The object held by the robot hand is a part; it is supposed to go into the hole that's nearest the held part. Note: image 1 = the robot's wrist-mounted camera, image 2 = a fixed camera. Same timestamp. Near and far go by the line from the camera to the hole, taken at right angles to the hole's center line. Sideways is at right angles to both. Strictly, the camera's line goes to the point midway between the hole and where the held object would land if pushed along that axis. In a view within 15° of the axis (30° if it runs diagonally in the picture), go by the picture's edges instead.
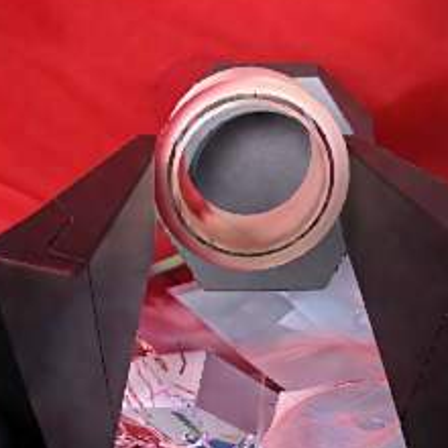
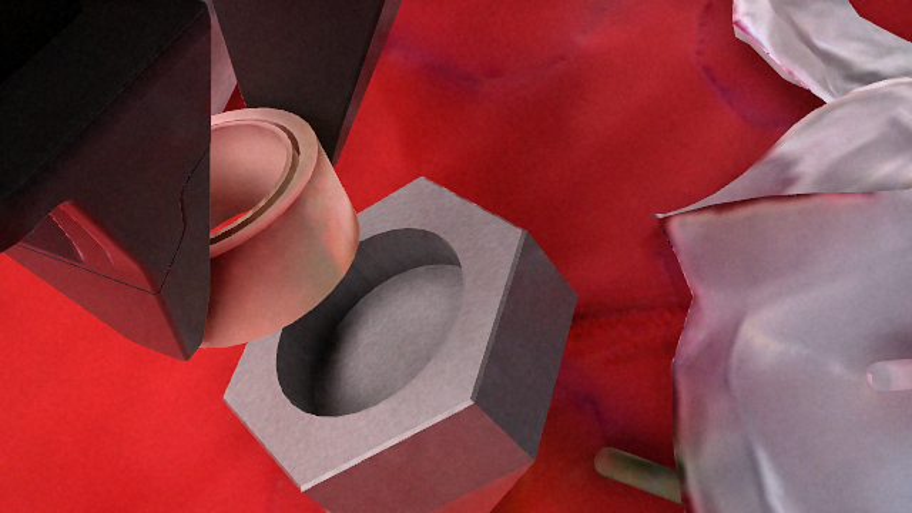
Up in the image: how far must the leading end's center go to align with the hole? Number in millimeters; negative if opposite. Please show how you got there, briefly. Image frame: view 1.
Leading end at (248, 153), hole at (260, 187)
Gap along the axis ≈ 18.4 mm
Pushed straight in, it lands at (255, 149)
Its miss has a component of 38.2 px up in the image
Scale that way ≈ 4.09 px/mm
Offset = 38.2 / 4.09 = 9.3 mm
Answer: -9.3
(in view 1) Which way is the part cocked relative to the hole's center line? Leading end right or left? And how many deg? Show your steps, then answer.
Leading end at (248, 153)
10 mm back along its center line: (250, 166)
If it were straight, that would be at (243, 156)
The difference has a component of 6.8 px right
At about 5.17 px/mm, that's 6.8 / 5.17 = 1.3 mm
Its rear end leans asin(1.3 / 10) = 7° that way, so its leading end points left
Answer: 7° left
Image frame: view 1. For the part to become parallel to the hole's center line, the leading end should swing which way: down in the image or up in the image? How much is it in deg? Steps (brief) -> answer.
Leading end at (248, 153)
10 mm back along its center line: (250, 166)
If it were straight, that would be at (243, 156)
The difference has a component of 10.3 px down in the image
At about 5.17 px/mm, that's 10.3 / 5.17 = 2.0 mm
Its rear end leans asin(2.0 / 10) = 12° that way, so its leading end points up in the image
Answer: 12° down
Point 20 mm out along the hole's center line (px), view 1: (253, 198)
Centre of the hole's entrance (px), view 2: (365, 317)
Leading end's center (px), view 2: (253, 263)
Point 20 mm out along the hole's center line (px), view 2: (292, 248)
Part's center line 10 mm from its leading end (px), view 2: (225, 219)
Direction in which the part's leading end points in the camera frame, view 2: [0.29, 0.67, 0.68]
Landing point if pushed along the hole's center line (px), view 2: (322, 324)
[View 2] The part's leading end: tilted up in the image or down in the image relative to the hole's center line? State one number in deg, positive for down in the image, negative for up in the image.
12
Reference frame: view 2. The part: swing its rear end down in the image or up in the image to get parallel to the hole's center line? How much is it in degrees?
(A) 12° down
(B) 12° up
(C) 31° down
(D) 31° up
A
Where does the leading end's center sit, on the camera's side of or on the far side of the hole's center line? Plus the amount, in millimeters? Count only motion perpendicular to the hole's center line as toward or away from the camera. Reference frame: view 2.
7.5 mm to the far side
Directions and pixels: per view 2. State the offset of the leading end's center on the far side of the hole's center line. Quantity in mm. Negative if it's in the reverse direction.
7.5
